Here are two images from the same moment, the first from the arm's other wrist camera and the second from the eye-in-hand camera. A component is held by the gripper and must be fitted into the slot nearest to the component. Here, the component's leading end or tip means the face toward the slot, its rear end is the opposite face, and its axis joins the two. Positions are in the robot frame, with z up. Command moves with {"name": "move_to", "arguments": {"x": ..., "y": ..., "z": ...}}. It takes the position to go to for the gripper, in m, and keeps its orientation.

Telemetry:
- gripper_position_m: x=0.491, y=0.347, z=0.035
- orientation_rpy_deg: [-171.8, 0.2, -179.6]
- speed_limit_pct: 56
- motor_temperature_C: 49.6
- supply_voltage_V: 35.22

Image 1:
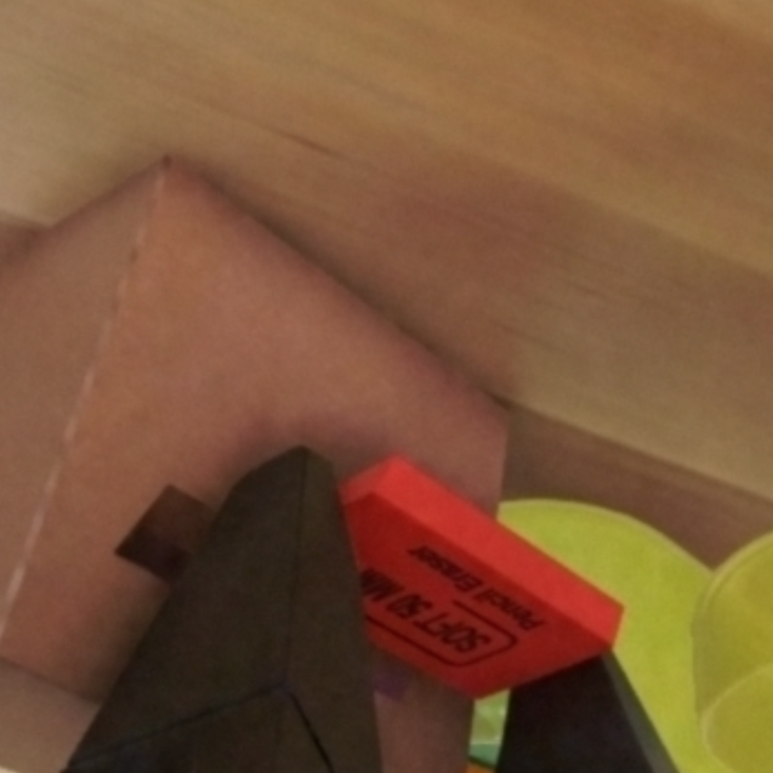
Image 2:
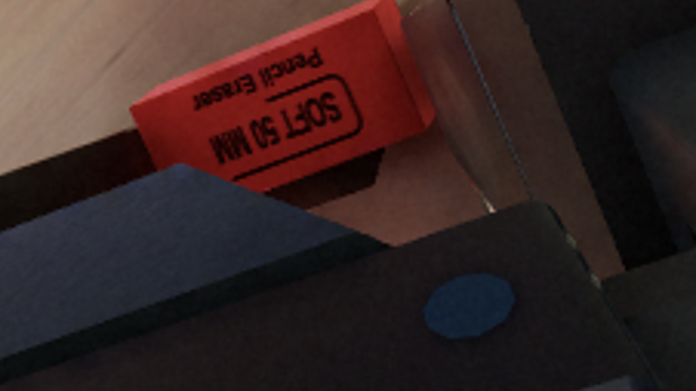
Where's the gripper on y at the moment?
0.347 m
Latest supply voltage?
35.22 V
